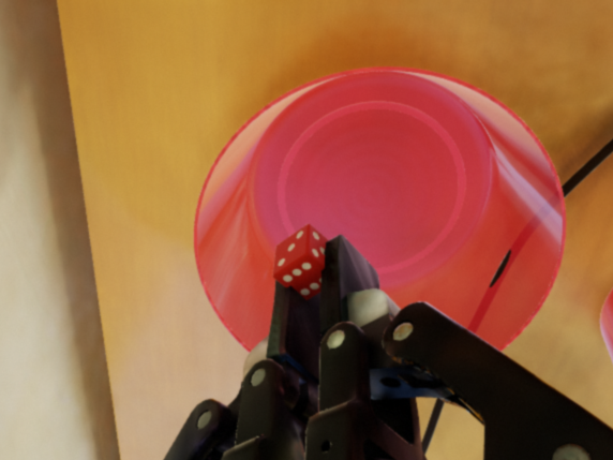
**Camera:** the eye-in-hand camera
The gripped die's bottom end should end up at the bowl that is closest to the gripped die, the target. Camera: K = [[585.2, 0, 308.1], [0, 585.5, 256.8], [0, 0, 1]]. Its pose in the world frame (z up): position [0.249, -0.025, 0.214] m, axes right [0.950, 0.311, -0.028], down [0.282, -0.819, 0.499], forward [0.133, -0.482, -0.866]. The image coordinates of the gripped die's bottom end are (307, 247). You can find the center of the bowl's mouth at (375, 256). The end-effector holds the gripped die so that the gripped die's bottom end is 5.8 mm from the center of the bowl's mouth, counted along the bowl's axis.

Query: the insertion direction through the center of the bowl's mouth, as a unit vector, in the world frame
[0.00, 0.00, -1.00]

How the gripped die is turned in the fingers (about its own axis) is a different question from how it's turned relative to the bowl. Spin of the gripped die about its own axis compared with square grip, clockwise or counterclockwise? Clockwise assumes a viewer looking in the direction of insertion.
Counterclockwise

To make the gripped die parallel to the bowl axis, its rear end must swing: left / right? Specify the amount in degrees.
Right, 1°

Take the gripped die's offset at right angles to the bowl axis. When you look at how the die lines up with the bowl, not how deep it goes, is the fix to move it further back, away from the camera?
Yes

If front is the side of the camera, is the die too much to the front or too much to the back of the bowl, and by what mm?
Too much to the front, 7.8 mm.

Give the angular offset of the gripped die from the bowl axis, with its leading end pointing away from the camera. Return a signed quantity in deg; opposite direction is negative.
-13

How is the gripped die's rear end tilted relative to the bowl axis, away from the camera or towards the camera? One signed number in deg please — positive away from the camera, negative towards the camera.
13

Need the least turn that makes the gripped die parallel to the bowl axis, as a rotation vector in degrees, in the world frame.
[-12, -4, 0]

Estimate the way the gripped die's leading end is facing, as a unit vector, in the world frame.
[-0.06, 0.21, -0.98]

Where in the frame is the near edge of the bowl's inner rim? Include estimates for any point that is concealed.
(373, 70)

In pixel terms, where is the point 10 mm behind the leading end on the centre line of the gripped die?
(306, 269)

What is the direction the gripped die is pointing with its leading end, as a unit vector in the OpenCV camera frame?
[0.03, -0.68, 0.74]

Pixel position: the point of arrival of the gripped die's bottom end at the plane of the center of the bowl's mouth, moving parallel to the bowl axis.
(308, 238)

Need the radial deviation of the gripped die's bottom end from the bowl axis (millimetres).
23.0 mm
